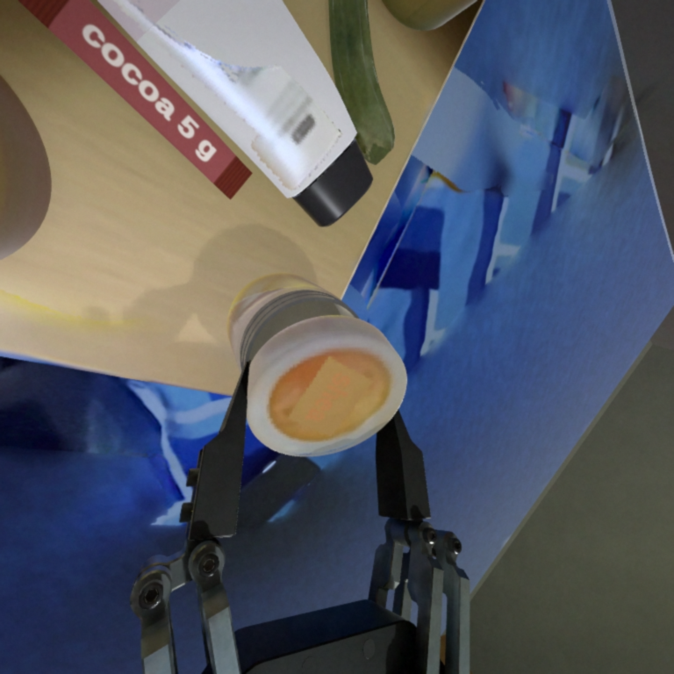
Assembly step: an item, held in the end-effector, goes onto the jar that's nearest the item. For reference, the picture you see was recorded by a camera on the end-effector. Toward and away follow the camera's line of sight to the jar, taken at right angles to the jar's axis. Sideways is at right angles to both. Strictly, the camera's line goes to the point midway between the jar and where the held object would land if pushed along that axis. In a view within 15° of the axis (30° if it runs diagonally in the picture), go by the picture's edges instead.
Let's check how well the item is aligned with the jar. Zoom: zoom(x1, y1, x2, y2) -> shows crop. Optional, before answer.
zoom(170, 220, 460, 510)
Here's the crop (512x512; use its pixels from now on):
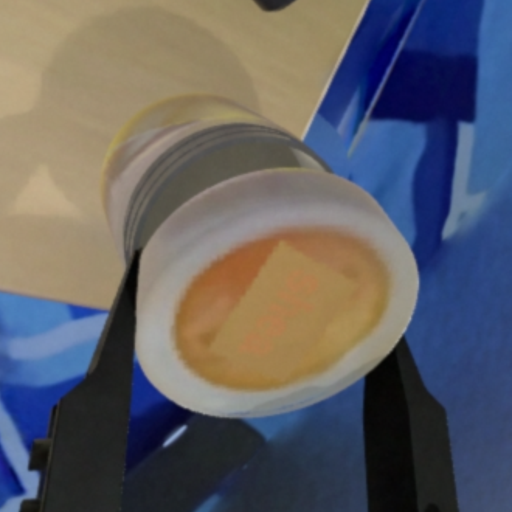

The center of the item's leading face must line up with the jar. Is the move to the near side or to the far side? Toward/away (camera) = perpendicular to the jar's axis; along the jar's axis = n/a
Near side

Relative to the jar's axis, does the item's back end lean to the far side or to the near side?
Far side

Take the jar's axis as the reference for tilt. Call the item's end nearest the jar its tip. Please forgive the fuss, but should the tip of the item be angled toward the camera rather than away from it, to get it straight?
No

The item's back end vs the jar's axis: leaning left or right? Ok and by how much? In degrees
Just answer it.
14° left

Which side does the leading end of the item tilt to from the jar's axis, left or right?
Right

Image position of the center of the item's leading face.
(271, 283)

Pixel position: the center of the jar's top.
(249, 247)

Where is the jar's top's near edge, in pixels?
(181, 163)

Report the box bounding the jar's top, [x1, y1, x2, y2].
[132, 136, 347, 344]

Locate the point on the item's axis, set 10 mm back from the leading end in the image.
(280, 310)

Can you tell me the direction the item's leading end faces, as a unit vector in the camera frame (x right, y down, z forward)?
[-0.27, -0.54, 0.80]

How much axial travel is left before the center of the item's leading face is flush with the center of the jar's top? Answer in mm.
9.5 mm

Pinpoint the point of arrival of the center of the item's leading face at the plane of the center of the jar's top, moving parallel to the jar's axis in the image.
(257, 266)
